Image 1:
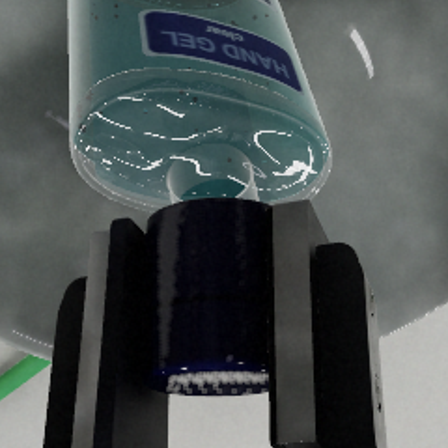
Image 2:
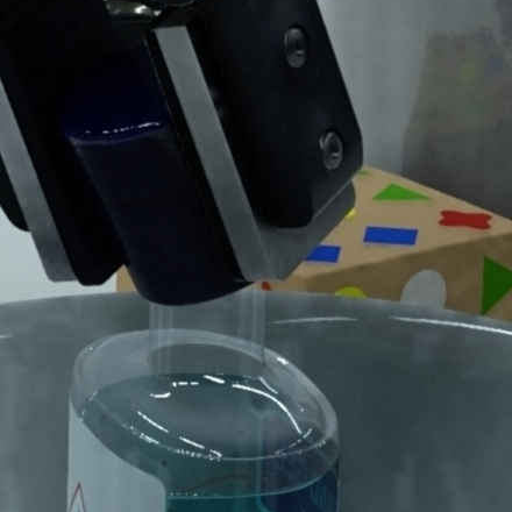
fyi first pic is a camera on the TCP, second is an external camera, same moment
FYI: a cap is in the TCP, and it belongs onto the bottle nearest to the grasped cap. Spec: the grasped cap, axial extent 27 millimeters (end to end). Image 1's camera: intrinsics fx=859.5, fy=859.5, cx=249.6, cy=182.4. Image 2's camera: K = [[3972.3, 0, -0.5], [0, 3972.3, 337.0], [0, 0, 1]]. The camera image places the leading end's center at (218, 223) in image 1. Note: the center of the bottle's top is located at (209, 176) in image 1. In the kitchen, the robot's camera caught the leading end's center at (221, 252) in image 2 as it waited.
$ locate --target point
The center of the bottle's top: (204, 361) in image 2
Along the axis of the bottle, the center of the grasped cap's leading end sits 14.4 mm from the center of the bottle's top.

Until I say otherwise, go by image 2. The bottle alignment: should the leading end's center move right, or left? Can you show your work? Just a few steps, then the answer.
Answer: Leading end at (221, 252), bottle at (204, 361)
Gap along the axis ≈ 14.4 mm
Pushed straight on, it lands at (217, 357)
Its miss has a component of 13.3 px right
Scale that way ≈ 7.7 px/mm
Offset = 13.3 / 7.7 = 1.7 mm
So: left
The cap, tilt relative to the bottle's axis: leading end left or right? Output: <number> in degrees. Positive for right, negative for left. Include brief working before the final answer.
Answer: Leading end at (221, 252)
20 mm back along its center line: (163, 124)
If it were straight, that would be at (225, 103)
The difference has a component of 61.1 px left
At about 7.88 px/mm, that's 61.1 / 7.88 = 7.8 mm
Its rear end leans asin(7.8 / 20) = 23° that way, so its leading end points right
So: 23
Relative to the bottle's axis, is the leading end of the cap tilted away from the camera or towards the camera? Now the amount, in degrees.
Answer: 12° away
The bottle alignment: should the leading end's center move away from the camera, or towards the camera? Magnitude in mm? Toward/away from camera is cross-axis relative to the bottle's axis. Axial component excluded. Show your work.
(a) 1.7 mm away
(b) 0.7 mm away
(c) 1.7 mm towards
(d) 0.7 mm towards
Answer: Image 2: leading end at (221, 252), bottle at (204, 361)
Image 1: leading end at (218, 223), bottle at (209, 176)
Let g be the gap along the axis, d the offset away from image 2's camera, and s the offset to the right in image 2
s ≈ 1.7 mm
In image 2 it looks 14.1 mm out along the axis: 0.94 g + 0.34 d = 14.1
In image 1 it looks 8.0 mm out along the axis: 0.68 g - 0.55 d - 0.5 s = 8.0
Solving: g = 14.4 mm, d = 1.7 mm
So: c
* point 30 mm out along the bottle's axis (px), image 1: (233, 305)
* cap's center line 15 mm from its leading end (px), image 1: (219, 311)
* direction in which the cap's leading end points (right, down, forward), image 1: [-0.02, -0.92, 0.39]
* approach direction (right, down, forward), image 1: [-0.16, -0.67, 0.73]
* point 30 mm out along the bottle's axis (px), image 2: (210, 140)
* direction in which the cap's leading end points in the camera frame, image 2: [0.39, 0.80, 0.46]
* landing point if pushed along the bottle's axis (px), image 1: (208, 166)
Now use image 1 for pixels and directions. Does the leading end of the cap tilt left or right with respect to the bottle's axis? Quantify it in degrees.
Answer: 9° right
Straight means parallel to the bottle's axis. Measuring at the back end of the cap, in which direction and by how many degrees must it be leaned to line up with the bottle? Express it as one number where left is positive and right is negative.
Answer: -9°
